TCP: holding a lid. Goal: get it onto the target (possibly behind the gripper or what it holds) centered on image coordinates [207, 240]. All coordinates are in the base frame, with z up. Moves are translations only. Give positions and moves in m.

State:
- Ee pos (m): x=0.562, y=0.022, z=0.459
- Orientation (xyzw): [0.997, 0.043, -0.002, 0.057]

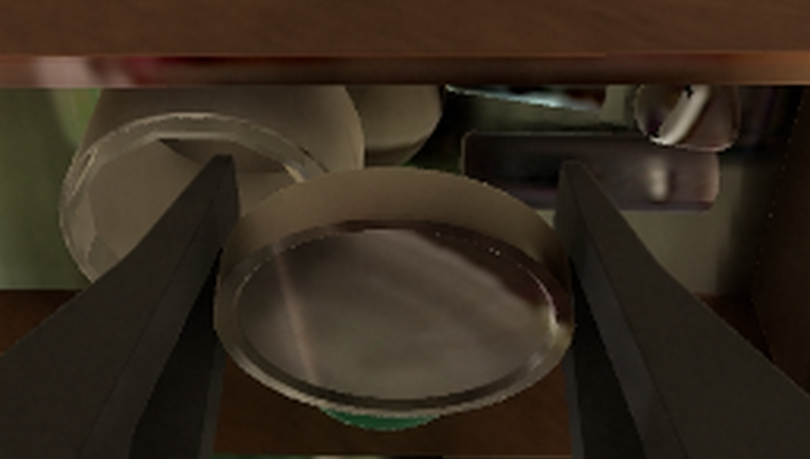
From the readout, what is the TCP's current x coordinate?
0.562 m

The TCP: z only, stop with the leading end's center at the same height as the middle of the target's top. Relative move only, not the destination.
x=0.000, y=0.000, z=-0.014
